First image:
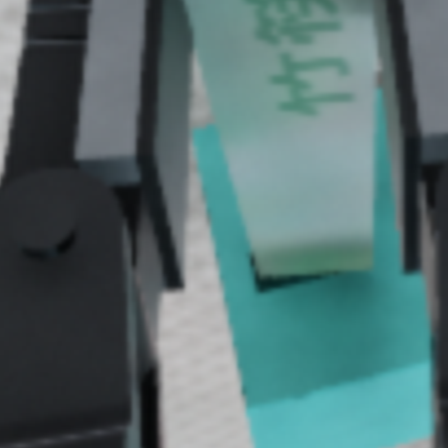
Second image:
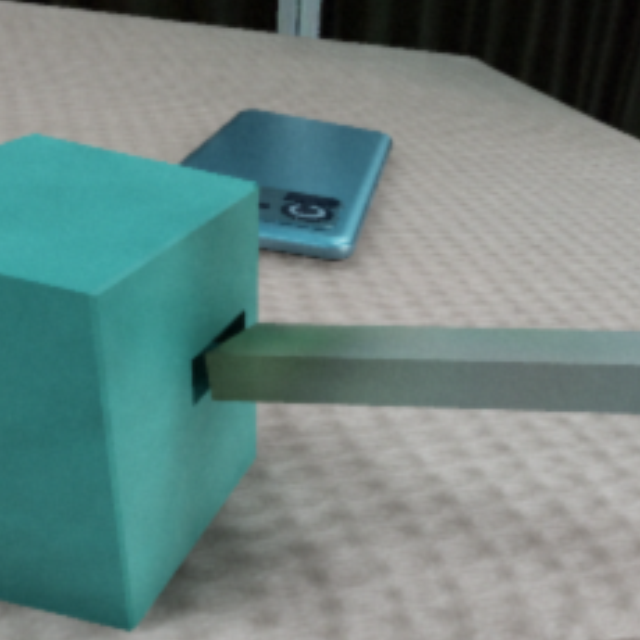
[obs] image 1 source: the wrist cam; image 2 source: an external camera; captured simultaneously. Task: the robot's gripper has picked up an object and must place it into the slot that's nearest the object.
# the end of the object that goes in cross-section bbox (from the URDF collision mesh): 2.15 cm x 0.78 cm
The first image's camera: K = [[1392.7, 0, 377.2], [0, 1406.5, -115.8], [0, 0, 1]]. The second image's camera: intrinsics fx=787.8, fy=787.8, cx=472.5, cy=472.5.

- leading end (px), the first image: (314, 252)
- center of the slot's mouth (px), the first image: (309, 259)
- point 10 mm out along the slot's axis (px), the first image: (307, 236)
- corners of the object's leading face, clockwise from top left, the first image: (257, 236), (369, 227), (372, 269), (259, 278)
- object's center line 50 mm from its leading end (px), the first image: (305, 179)
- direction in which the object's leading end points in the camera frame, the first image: [-0.01, 0.46, 0.89]
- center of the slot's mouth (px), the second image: (220, 354)
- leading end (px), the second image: (234, 359)
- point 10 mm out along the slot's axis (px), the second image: (276, 367)
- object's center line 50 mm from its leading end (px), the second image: (524, 366)
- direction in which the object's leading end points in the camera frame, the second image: [-0.99, -0.04, 0.11]
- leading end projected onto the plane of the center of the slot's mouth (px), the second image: (218, 355)
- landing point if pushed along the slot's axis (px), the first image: (315, 259)
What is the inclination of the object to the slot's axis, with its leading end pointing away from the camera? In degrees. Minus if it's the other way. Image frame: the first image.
11.5
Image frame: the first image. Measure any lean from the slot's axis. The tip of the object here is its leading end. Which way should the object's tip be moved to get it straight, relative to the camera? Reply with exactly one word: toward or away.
toward
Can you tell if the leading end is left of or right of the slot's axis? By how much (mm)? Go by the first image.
right, 1.1 mm
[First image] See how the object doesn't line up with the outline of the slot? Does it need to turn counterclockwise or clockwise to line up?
counterclockwise
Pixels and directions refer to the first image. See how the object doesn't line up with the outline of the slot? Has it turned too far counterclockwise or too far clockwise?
clockwise
